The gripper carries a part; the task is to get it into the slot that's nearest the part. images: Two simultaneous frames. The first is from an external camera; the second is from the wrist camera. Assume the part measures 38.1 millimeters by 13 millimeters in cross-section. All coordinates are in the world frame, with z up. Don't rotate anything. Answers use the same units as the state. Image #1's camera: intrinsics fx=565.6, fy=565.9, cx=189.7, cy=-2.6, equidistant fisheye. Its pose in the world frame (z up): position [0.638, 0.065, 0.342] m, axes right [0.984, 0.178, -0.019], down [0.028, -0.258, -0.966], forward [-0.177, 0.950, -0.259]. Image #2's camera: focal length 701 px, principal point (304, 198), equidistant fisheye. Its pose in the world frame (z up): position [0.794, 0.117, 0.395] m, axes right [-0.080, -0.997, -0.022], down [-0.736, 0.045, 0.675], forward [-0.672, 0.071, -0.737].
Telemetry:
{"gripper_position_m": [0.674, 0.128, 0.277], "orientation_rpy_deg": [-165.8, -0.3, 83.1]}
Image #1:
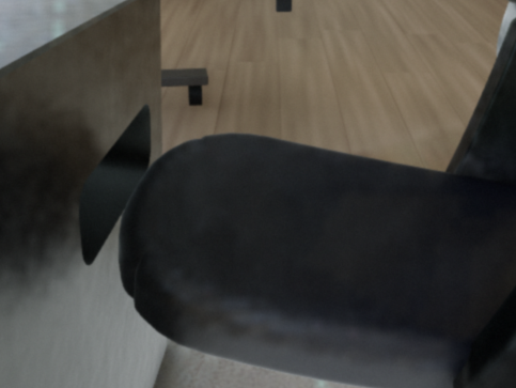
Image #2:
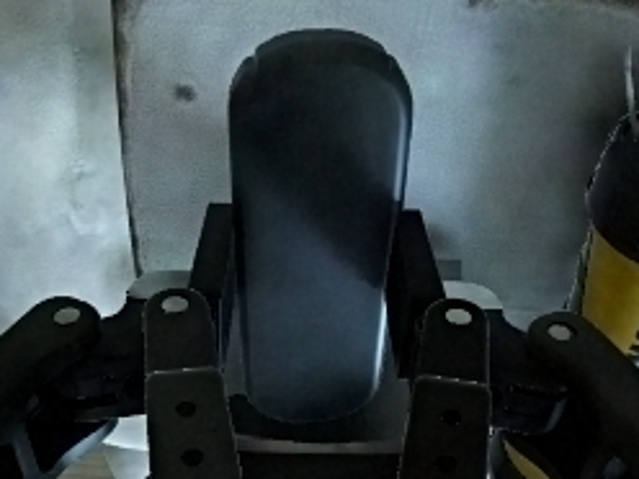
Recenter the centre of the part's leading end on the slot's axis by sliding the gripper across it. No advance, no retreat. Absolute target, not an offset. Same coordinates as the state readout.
[0.674, 0.136, 0.277]
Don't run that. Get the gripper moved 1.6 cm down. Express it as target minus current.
[0.000, 0.000, -0.016]
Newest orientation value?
[-165.8, -0.3, 83.1]
